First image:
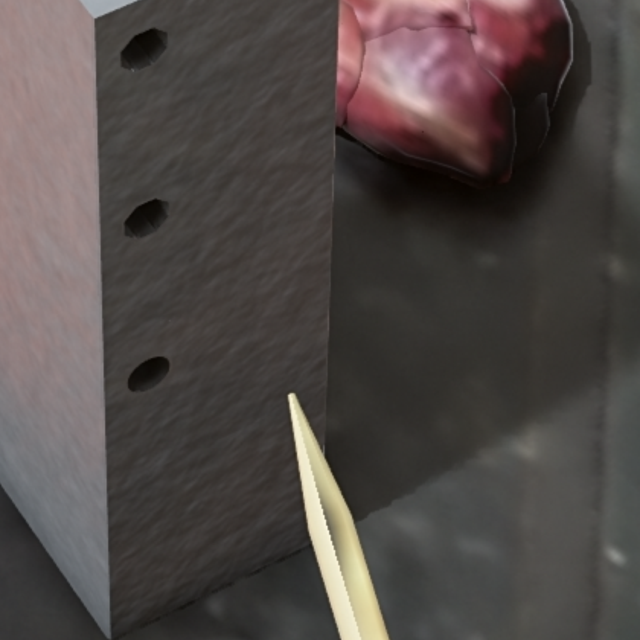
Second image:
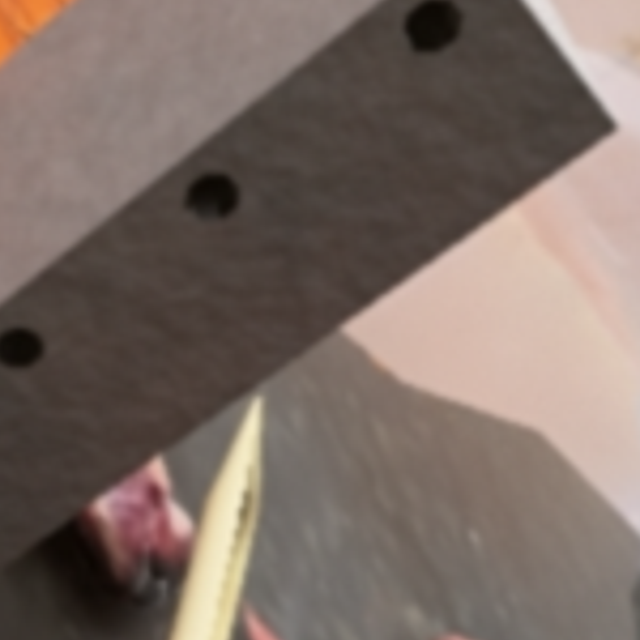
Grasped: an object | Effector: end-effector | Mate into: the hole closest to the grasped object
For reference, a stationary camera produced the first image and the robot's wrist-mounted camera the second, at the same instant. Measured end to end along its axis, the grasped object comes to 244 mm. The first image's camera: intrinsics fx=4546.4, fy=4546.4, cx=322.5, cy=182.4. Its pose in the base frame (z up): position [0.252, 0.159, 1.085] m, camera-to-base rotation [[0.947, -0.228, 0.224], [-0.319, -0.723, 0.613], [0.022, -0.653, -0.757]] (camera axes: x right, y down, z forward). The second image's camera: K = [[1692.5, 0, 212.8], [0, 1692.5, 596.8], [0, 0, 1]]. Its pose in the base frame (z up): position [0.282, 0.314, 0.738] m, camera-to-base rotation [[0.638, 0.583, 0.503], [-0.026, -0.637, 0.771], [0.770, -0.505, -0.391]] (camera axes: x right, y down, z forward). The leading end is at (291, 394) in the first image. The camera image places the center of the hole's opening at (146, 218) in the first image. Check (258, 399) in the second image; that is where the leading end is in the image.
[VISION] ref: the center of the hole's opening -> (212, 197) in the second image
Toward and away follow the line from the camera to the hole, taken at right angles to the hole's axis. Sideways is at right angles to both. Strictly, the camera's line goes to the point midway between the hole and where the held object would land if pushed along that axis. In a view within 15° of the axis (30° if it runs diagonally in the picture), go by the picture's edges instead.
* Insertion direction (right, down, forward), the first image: [-0.52, -0.66, 0.55]

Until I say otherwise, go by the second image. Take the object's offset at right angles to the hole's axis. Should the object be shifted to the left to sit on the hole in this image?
No
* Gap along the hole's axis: 28.9 mm
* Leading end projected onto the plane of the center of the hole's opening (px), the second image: (209, 219)
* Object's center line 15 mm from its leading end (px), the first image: (327, 515)

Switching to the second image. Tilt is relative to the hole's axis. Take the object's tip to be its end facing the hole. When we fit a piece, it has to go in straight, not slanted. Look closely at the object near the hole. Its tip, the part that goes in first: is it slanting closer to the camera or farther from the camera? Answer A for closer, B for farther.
B

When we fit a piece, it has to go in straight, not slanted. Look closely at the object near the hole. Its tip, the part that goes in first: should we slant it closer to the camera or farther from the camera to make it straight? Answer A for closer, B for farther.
A
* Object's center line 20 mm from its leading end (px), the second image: (223, 540)

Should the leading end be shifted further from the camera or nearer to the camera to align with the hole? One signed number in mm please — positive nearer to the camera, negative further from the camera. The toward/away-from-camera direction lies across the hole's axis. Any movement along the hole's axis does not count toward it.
2.7

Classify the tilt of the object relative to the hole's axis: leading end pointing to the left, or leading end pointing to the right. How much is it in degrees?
18° right
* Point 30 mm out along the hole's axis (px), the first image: (281, 398)
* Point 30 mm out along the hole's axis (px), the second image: (264, 385)
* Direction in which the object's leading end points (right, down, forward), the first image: [-0.27, -0.86, 0.44]
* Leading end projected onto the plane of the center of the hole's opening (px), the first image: (162, 223)

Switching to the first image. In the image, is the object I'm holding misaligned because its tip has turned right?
Yes

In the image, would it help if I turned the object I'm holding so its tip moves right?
No

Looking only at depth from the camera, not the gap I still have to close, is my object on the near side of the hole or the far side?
It's on the far side.

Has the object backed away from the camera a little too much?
Yes
